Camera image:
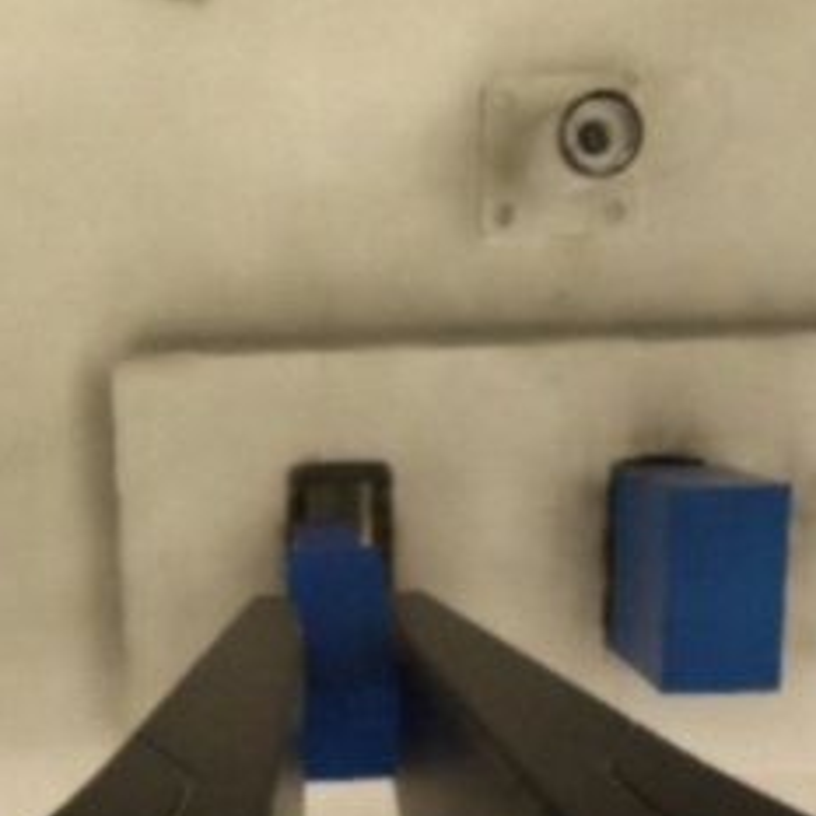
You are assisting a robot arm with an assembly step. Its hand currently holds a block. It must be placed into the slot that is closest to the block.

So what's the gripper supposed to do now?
Tilt the block's back end 14° up in the image, pivoting on its leading end. Shift the block 2 mm right and 2 mm up in the image. Then slide it straight in.
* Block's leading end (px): [325, 596]
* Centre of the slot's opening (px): [340, 567]
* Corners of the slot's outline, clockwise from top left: [305, 483], [372, 481], [373, 649], [308, 650]
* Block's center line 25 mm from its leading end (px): [347, 726]
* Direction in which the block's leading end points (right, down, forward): [0.01, -0.41, 0.91]
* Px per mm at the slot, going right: 8.8
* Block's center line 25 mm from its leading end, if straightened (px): [345, 663]
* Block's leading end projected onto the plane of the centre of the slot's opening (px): [322, 587]
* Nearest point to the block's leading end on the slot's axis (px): [343, 576]
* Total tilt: 14°
